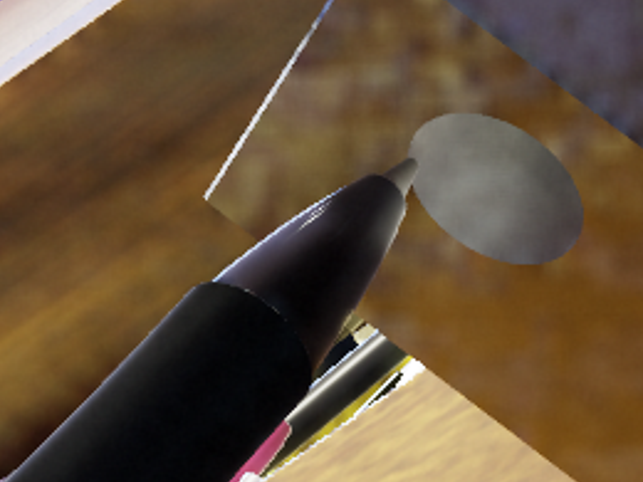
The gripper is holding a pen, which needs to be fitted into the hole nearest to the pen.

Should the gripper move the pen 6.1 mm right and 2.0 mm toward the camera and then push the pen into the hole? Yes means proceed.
No. Swing the pen's back end 4.4° right, pivoting on its leading end. Then make that move, and slide it straight in.

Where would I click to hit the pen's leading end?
x=414, y=162

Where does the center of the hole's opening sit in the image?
x=493, y=190

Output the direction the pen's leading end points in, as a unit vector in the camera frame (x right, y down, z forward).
[0.60, -0.64, 0.48]

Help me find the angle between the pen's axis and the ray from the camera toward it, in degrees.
51.5°

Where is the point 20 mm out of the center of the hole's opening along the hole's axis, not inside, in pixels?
x=364, y=371

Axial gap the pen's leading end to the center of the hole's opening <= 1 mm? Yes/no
Yes

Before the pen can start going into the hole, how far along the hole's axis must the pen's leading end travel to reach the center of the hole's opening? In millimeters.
0.6 mm

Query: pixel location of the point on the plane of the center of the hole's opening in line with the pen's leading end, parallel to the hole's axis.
x=417, y=157
